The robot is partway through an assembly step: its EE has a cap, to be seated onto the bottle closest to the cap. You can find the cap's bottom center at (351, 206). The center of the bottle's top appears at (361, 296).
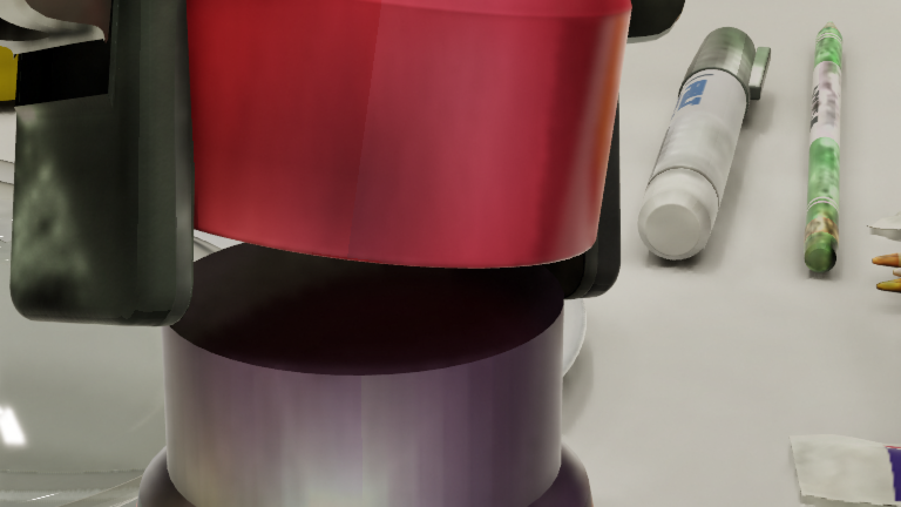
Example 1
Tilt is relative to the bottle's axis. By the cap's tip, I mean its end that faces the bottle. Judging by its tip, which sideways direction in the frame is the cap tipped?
Left

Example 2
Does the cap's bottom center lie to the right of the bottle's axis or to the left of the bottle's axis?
Left

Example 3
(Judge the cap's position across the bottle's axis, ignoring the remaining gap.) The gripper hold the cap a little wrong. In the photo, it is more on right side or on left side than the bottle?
Left side

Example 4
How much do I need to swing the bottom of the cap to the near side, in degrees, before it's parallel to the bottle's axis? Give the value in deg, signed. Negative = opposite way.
-8

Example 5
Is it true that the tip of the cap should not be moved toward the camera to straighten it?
Yes
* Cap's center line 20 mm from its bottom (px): (376, 13)
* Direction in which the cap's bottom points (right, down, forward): [-0.13, 0.97, 0.21]
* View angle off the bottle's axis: 69°
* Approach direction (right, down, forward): [0.00, 0.94, 0.35]
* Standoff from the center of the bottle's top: 9.8 mm
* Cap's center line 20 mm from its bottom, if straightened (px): (348, 17)
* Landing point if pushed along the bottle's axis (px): (352, 295)
